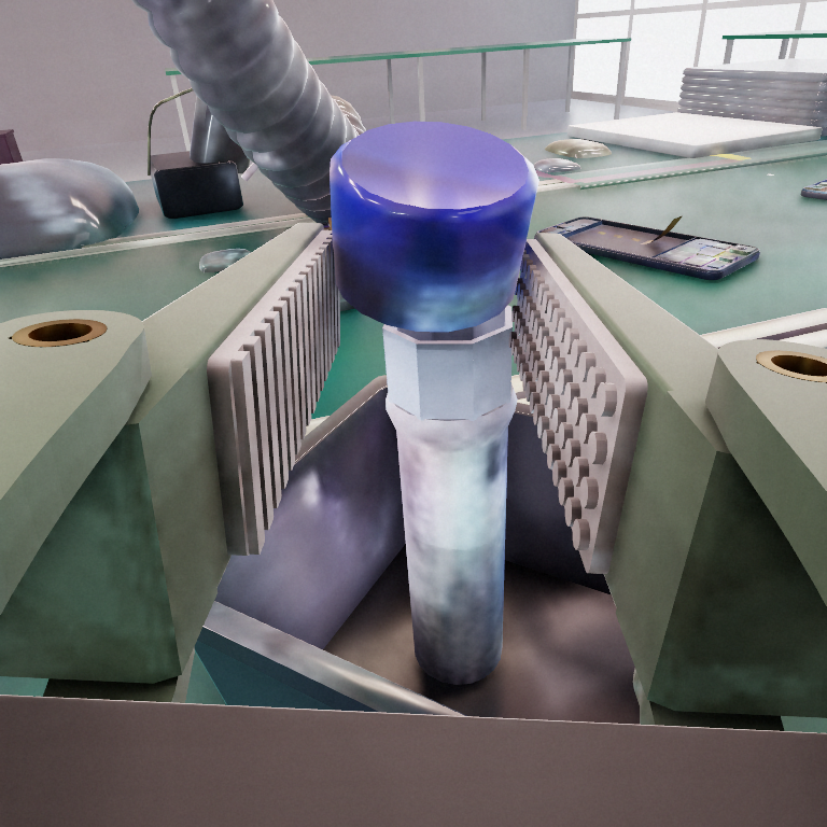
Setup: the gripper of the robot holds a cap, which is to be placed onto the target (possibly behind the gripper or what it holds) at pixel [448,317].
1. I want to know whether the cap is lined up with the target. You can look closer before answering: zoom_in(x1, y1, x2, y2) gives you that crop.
zoom_in(250, 80, 700, 530)
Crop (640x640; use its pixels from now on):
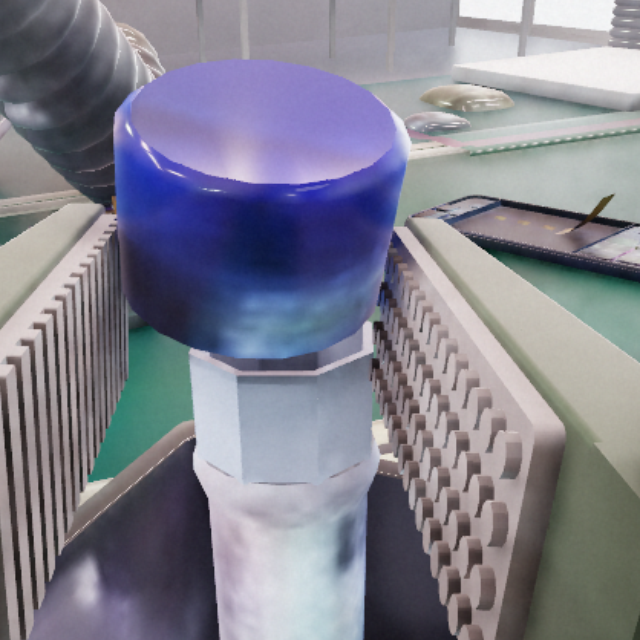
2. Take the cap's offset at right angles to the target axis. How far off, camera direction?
11.7 mm too close to the camera.
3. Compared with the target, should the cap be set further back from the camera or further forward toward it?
Further back
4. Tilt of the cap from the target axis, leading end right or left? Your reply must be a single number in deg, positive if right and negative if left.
-7
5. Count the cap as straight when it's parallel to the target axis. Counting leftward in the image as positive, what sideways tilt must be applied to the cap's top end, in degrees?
7°
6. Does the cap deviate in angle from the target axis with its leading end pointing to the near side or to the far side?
far side
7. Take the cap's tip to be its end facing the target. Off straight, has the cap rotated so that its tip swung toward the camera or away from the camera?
Away from the camera
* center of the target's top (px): (282,337)
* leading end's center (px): (250,274)
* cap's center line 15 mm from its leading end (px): (259,169)
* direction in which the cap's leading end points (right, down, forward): [-0.06, 0.68, 0.73]
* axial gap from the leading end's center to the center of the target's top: 13.9 mm
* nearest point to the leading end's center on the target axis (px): (280,246)
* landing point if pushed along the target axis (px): (254,371)
